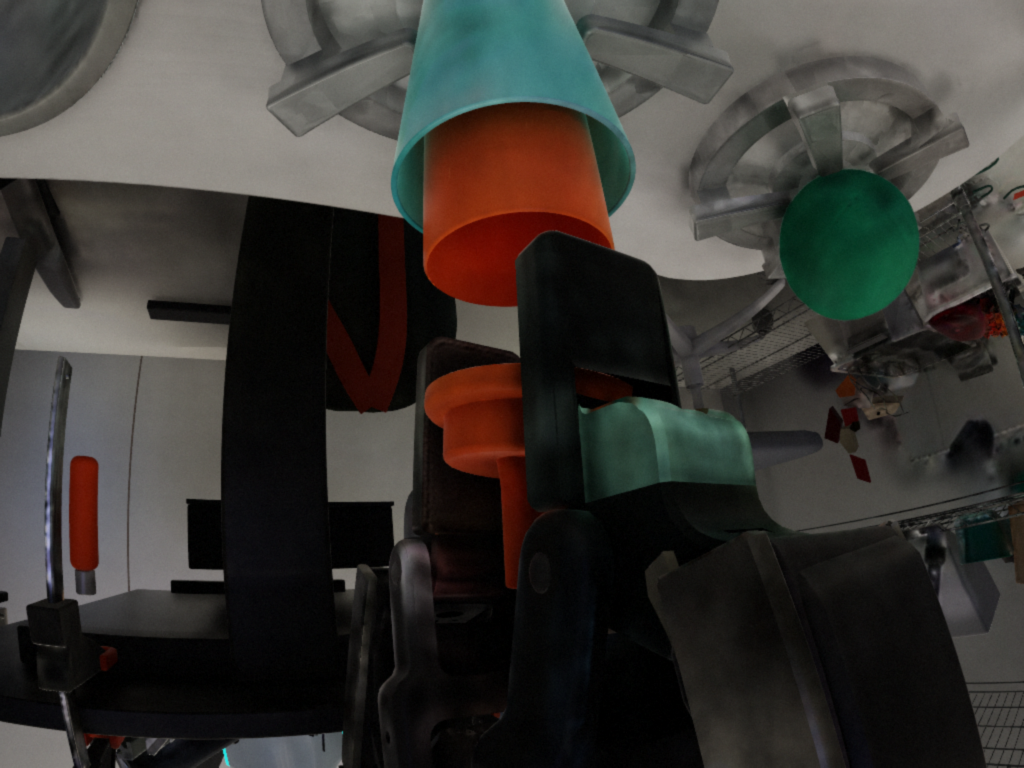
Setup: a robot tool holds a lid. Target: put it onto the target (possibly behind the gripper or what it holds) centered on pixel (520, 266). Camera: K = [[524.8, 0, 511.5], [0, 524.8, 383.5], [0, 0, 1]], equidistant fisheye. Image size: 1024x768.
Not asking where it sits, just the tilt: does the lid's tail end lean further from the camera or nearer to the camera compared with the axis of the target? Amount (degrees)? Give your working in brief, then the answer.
If it were straight, the lid would be seen about 75° from end-on
It's seen about 73° from end-on
Its tail end leans 75 - 73 = 2° nearer to the camera, so its leading end points further from the camera
Answer: 2 degrees nearer
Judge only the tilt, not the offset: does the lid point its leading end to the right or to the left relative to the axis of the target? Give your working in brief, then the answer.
Leading end at (533, 402)
20 mm back along its center line: (528, 525)
If it were straight, that would be at (546, 524)
The difference has a component of 18.0 px to the left
At about 6.41 px/mm, that's 18.0 / 6.41 = 2.8 mm
Its tail end leans asin(2.8 / 20) = 8° that way, so its leading end points to the right
Answer: right
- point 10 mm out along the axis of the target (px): (525, 315)
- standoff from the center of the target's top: 26.0 mm
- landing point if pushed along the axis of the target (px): (518, 265)
